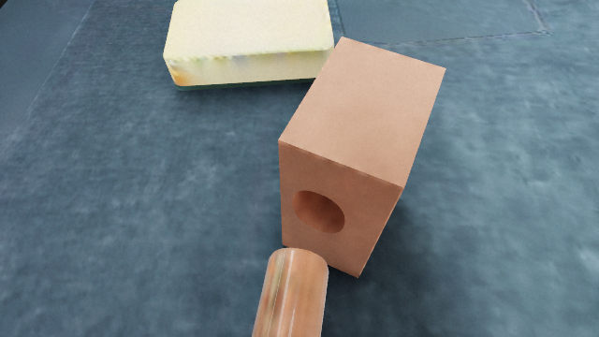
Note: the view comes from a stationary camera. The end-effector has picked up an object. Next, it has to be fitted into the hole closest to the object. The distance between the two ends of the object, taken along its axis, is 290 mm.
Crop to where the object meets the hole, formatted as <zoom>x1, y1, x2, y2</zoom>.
<zoom>190, 57, 470, 337</zoom>
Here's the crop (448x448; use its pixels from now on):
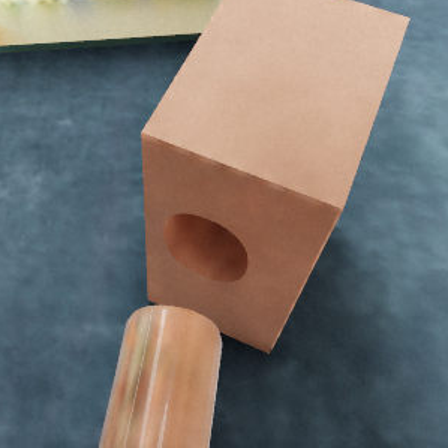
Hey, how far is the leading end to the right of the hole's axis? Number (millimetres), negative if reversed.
+1.8
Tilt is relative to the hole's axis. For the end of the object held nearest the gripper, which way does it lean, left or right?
right
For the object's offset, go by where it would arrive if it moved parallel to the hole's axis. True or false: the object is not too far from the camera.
True
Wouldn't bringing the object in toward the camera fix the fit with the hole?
No
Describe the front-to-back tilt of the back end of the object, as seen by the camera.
Leaning toward the camera
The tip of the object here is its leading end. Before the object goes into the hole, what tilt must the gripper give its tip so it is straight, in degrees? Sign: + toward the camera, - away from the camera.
+6°
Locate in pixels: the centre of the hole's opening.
(204, 249)
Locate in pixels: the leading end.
(174, 331)
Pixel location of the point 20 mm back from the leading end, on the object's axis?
(158, 425)
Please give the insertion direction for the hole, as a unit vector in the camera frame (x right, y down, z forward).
[0.41, -0.76, 0.50]
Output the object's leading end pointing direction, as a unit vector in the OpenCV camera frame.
[0.17, -0.78, 0.60]
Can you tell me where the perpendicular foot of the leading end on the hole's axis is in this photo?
(164, 334)
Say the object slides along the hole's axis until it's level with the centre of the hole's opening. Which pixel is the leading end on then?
(215, 244)
